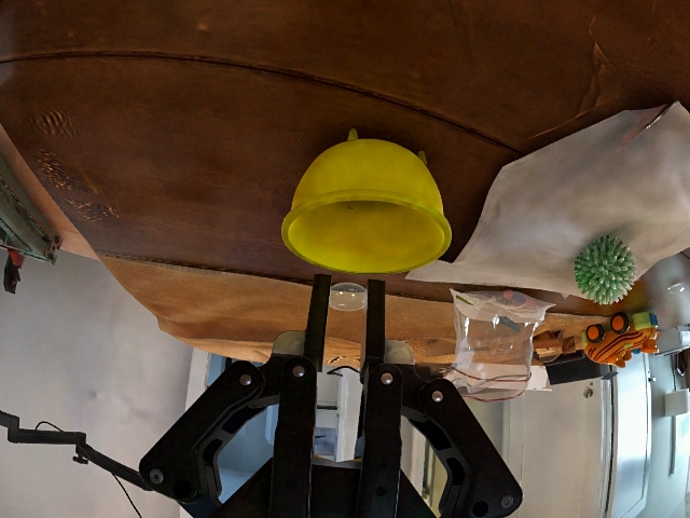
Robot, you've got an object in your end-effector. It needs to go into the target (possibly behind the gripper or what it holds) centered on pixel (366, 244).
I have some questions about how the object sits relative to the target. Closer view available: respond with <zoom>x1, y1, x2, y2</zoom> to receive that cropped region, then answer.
<zoom>200, 50, 500, 350</zoom>
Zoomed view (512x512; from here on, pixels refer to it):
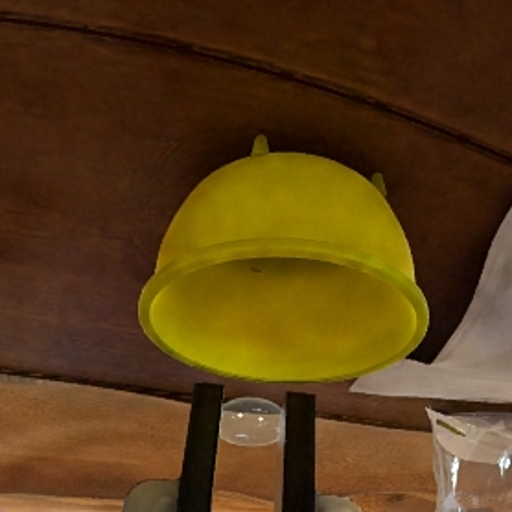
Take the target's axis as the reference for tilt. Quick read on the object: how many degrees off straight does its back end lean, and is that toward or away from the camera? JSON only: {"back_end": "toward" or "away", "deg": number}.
{"back_end": "toward", "deg": 10}
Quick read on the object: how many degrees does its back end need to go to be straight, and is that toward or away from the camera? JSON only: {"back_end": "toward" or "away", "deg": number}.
{"back_end": "away", "deg": 10}
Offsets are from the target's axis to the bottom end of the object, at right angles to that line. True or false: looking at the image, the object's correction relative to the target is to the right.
True
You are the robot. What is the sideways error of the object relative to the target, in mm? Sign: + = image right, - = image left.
-6.5 mm
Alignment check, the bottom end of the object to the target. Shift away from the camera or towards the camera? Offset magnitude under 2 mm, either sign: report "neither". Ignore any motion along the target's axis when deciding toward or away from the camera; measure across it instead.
towards
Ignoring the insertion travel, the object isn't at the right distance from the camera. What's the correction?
Bring it closer to the camera.
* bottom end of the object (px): (251,404)
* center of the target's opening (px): (283,333)
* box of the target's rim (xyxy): [149, 258, 415, 381]
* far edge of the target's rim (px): (277,382)
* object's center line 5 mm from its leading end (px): (250,421)
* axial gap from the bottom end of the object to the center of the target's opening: 3.9 mm
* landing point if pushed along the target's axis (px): (252,390)
